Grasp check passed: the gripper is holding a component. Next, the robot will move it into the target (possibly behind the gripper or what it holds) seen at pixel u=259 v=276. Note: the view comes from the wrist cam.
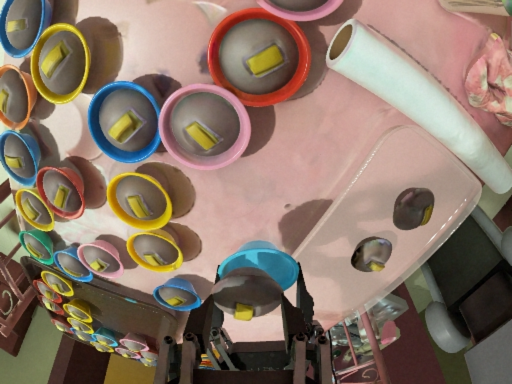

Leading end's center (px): [247, 280]
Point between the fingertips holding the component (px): [247, 294]
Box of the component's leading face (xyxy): [224, 265, 271, 292]
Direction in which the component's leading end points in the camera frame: [-0.01, -0.55, 0.83]
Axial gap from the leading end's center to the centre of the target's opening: 7.3 mm
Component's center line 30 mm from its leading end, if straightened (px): [248, 309]
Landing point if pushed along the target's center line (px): [247, 273]
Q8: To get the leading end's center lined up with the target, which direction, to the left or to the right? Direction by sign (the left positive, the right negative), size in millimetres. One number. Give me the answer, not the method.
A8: -10.3
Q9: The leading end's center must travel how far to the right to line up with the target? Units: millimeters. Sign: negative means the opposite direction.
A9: 10.3
